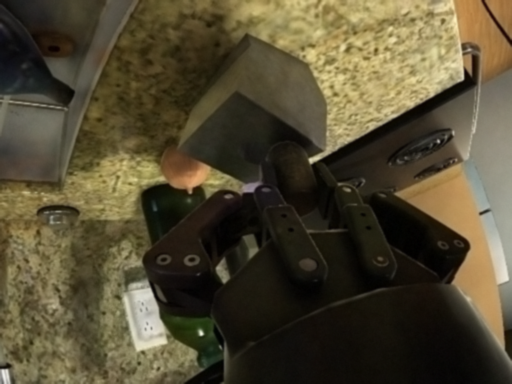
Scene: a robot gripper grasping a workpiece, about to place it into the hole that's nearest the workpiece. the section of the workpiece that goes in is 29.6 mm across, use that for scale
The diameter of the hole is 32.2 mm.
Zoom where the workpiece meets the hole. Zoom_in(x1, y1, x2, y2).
zoom_in(180, 100, 370, 290)
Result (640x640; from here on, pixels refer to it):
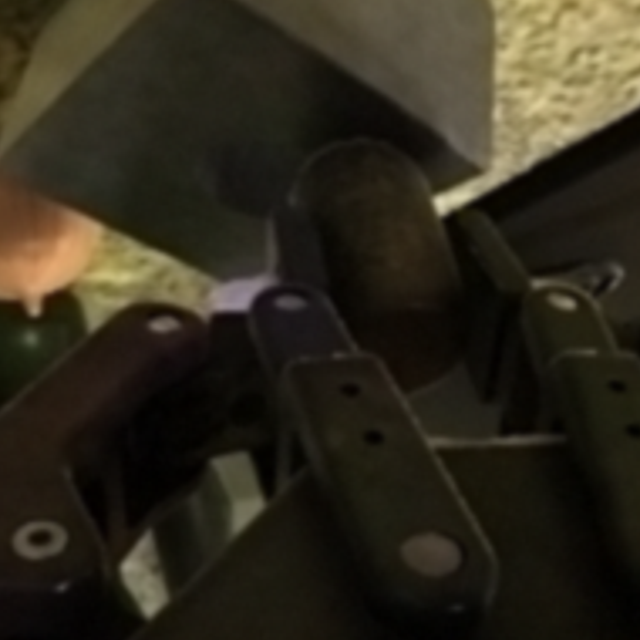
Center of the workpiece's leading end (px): [355, 187]
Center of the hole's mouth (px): [264, 181]
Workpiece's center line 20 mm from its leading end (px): [370, 250]
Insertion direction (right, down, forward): [0.16, -0.90, 0.41]
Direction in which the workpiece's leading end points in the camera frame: [-0.06, -0.72, 0.69]
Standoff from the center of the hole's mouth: 4.2 mm
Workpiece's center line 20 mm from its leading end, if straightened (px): [344, 269]
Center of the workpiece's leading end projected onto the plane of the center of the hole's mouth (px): [357, 171]
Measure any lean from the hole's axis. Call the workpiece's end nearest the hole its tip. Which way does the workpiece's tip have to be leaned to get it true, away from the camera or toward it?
Toward
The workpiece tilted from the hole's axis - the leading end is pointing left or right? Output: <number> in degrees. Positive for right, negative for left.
-11.9
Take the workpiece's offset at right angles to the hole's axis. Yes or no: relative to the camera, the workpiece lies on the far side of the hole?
No
